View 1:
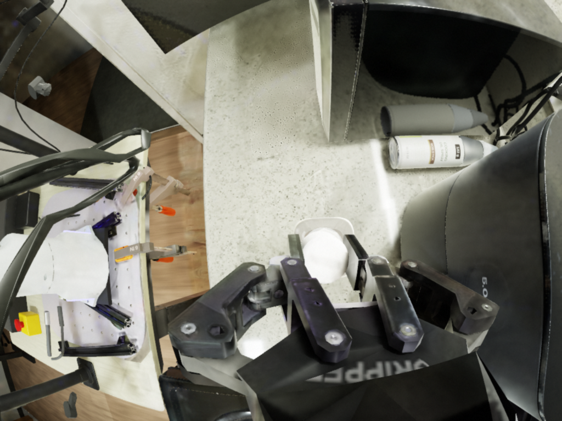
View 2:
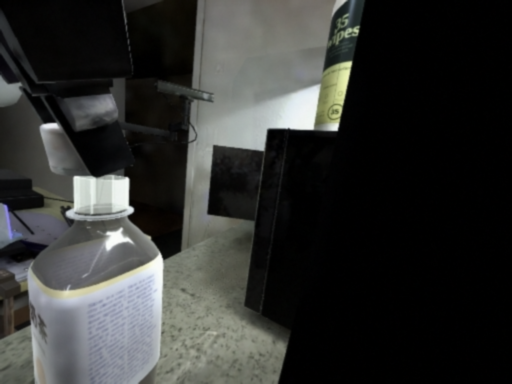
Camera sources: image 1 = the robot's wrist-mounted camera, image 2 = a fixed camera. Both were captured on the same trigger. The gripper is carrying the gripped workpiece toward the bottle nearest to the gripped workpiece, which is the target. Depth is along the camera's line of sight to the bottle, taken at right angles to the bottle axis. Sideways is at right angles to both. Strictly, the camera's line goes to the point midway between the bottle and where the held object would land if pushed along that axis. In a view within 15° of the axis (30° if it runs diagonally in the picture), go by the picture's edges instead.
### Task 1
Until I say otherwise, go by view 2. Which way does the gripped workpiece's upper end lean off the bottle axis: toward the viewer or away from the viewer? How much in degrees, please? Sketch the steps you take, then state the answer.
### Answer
If it were straight, the gripped workpiece would be seen about 84° from end-on
It's seen about 73° from end-on
Its upper end leans 84 - 73 = 11° toward the viewer, so its lower end points away from the viewer
Answer: toward, 11°

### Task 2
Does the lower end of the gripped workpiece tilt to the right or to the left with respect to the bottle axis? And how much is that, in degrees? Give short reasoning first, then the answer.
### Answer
Lower end at (90, 167)
10 mm back along its center line: (87, 150)
If it were straight, that would be at (90, 150)
The difference has a component of 2.9 px to the left
At about 2.41 px/mm, that's 2.9 / 2.41 = 1.2 mm
Its upper end leans asin(1.2 / 10) = 7° that way, so its lower end points to the right
Answer: right, 7°
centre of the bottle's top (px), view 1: (324, 246)
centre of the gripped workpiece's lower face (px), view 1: (320, 253)
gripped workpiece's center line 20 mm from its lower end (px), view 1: (324, 259)
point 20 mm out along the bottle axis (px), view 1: (325, 245)
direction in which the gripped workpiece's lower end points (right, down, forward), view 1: [0.01, -0.01, 1.00]
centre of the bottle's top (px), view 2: (103, 177)
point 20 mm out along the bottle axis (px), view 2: (103, 142)
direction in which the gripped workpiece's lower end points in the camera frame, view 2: [-0.16, 0.92, 0.37]
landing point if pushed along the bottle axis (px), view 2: (90, 176)
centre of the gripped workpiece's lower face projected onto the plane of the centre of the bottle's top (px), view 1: (320, 253)
